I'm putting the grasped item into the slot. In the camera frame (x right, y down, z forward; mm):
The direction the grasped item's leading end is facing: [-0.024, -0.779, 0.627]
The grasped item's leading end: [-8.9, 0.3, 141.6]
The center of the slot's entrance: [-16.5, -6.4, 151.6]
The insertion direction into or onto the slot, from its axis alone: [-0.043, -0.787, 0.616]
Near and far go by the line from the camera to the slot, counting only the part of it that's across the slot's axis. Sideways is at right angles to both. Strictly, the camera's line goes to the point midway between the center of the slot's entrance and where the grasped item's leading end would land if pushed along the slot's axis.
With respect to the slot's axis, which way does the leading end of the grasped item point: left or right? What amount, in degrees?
Right, 1 degree

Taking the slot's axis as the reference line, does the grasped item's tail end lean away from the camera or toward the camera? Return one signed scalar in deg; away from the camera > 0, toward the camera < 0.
-1

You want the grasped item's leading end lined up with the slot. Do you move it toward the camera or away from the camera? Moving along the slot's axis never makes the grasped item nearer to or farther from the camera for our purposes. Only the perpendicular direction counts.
Away

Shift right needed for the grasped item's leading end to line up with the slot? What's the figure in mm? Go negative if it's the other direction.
-6.8
